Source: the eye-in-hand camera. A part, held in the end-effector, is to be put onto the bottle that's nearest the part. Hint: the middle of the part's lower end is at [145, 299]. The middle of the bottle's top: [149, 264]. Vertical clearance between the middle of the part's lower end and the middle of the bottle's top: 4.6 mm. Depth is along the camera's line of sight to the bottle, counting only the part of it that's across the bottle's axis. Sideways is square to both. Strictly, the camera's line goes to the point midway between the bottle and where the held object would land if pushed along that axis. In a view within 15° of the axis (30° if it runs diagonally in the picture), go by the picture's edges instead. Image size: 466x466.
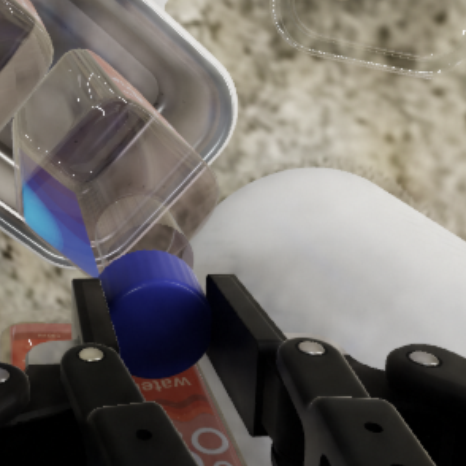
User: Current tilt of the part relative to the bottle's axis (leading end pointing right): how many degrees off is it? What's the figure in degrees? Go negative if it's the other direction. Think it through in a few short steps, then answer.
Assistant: Leading end at [145, 299]
10 mm back along its center line: [152, 318]
If it were straight, that would be at [153, 318]
The difference has a component of 1.0 px left
At about 3.76 px/mm, that's 1.0 / 3.76 = 0.3 mm
Its rear end leans asin(0.3 / 10) = 2° that way, so its leading end points right
Answer: +2

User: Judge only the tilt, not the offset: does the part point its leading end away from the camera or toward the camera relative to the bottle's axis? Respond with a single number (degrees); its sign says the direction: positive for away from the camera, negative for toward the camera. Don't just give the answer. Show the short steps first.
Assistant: If it were straight, the part would be seen about 33° from end-on
It's seen about 32° from end-on
Its rear end leans 33 - 32 = 1° toward the camera, so its leading end points away from the camera
Answer: +1

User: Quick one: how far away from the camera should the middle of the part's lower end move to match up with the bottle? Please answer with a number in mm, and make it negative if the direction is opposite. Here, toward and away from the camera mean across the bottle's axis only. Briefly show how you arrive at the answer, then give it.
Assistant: Leading end at [145, 299], bottle at [149, 264]
Gap along the axis ≈ 4.6 mm
Pushed straight on, it lands at [142, 290]
Its miss has a component of 21.5 px away from the camera
Scale that way ≈ 3.06 px/mm
Offset = 21.5 / 3.06 = 7.0 mm
Answer: -7.0

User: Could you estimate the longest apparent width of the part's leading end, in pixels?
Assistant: 110 px

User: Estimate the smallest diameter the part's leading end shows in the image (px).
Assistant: 95 px

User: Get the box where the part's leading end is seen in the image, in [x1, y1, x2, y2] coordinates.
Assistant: [91, 249, 200, 346]

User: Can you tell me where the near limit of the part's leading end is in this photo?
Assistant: [125, 253]

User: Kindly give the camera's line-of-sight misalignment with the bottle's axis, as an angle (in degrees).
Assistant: 31°

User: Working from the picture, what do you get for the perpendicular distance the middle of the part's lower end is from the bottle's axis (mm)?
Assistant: 8.5 mm
